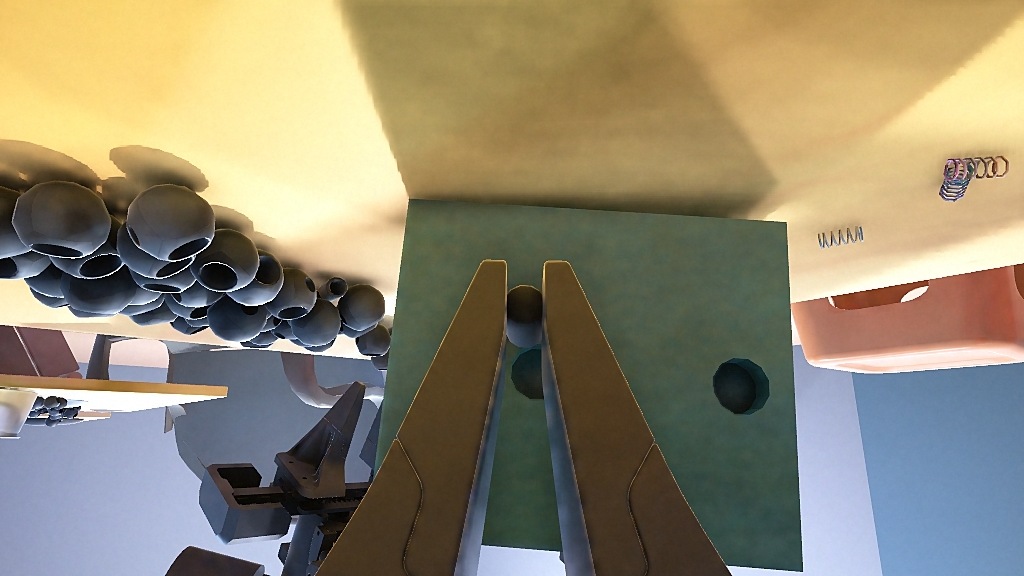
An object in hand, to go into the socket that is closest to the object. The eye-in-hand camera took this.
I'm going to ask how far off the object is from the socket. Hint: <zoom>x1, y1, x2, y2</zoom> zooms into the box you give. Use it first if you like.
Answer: <zoom>450, 270, 610, 430</zoom>
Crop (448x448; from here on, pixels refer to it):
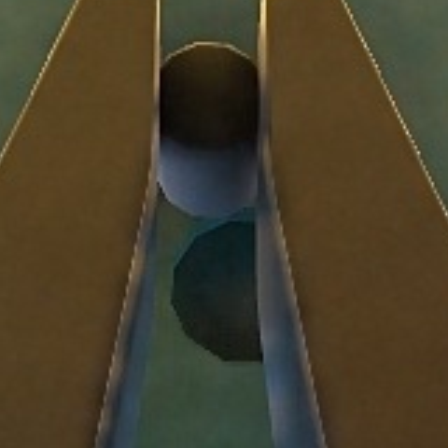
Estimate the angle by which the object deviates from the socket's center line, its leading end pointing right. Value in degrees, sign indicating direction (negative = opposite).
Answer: 1
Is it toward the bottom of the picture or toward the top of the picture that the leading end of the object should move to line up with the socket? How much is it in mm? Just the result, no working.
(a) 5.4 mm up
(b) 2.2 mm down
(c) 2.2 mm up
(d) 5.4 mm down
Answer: d
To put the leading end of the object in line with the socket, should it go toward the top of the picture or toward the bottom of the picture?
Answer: Down
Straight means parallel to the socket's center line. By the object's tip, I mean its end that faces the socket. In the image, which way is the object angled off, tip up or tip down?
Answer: Tip down
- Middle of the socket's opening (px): (246, 283)
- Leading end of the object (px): (211, 168)
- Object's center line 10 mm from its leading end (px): (208, 110)
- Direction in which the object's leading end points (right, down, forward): [0.04, 0.44, 0.90]
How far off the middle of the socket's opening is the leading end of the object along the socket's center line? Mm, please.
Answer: Unclear from nearly end-on: roughly 13 to 27 mm. A side view would help.
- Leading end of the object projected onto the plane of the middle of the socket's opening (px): (209, 218)
